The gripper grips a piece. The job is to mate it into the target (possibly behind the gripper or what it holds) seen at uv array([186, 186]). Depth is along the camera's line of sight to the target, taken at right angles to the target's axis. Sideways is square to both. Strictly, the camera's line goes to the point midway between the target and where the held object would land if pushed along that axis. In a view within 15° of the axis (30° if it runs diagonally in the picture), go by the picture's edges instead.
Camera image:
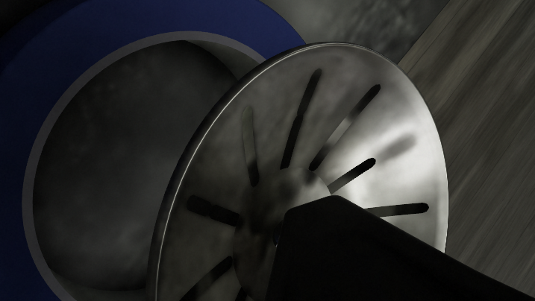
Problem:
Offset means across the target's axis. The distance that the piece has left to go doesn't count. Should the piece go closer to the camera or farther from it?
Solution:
Closer
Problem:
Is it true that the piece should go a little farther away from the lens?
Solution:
No
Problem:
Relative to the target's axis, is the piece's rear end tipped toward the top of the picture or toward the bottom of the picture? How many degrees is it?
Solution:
up, 7.0°
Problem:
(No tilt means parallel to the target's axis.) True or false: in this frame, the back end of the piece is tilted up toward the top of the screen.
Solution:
True
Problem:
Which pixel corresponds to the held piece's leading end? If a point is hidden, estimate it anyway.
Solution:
(281, 233)
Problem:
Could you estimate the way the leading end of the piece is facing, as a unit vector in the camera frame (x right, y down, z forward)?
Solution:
[-0.68, -0.11, 0.72]
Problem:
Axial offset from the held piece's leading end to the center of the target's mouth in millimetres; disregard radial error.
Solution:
37 mm
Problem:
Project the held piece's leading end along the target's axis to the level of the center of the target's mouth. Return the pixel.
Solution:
(199, 189)
